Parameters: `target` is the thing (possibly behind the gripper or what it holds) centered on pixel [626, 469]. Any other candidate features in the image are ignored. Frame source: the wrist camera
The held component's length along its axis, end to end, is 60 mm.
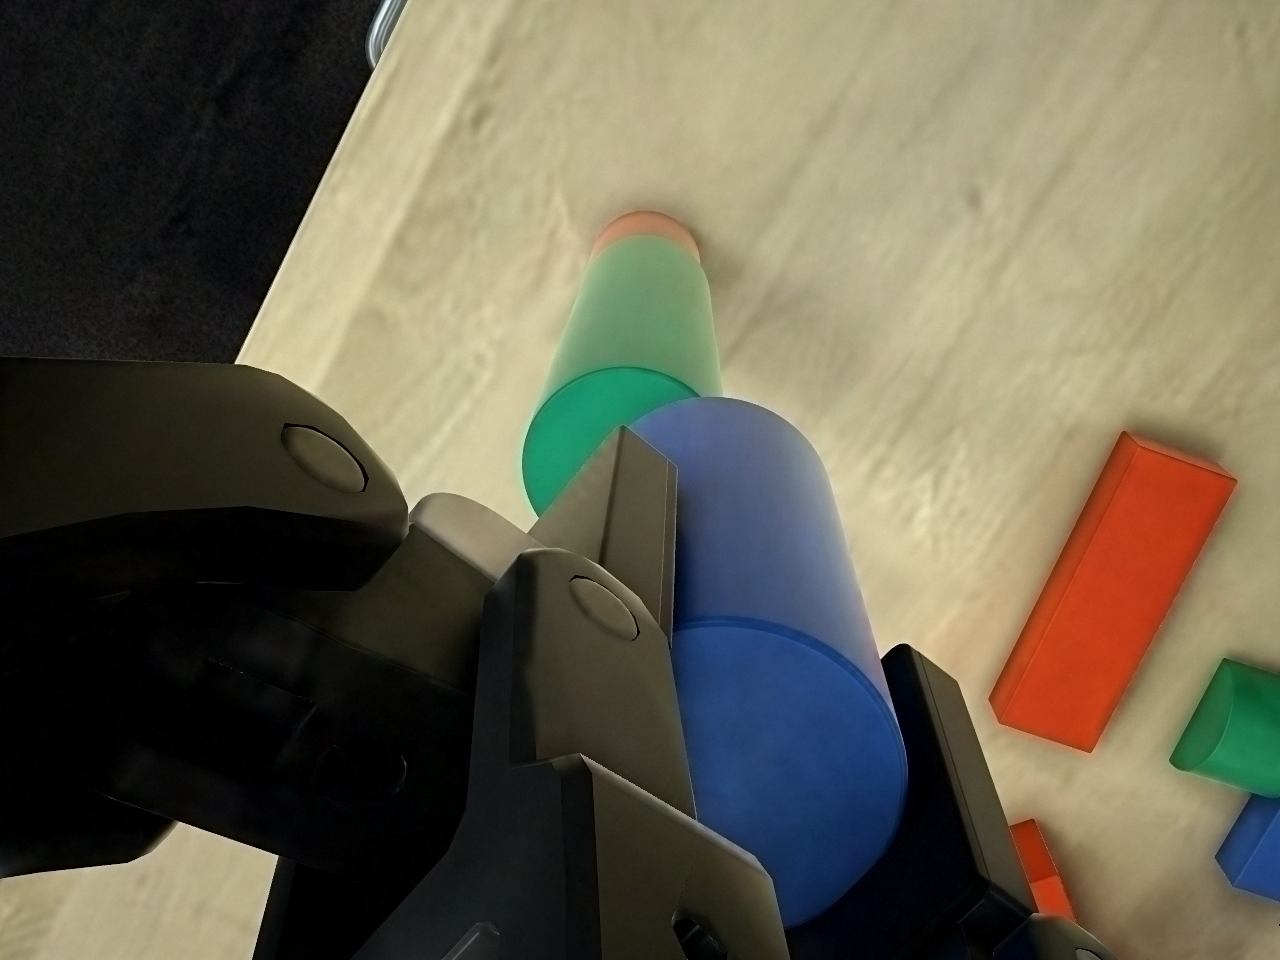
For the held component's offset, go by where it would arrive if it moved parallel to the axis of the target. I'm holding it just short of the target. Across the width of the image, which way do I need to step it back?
To the left.

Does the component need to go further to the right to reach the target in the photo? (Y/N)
N

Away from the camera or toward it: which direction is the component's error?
Toward the camera.

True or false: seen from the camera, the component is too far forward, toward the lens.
True
